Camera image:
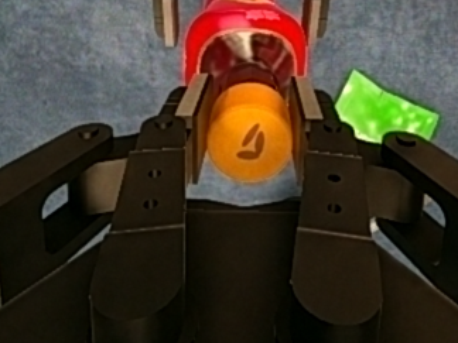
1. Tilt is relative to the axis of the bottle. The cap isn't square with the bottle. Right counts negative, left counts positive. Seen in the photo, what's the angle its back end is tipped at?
4.1°
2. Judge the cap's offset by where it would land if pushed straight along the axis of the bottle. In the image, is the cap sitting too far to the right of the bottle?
No
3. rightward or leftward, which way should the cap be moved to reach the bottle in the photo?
rightward
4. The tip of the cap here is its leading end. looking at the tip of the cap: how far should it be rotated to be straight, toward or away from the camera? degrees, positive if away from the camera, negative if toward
+3.4°
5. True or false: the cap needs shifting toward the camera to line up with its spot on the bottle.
True
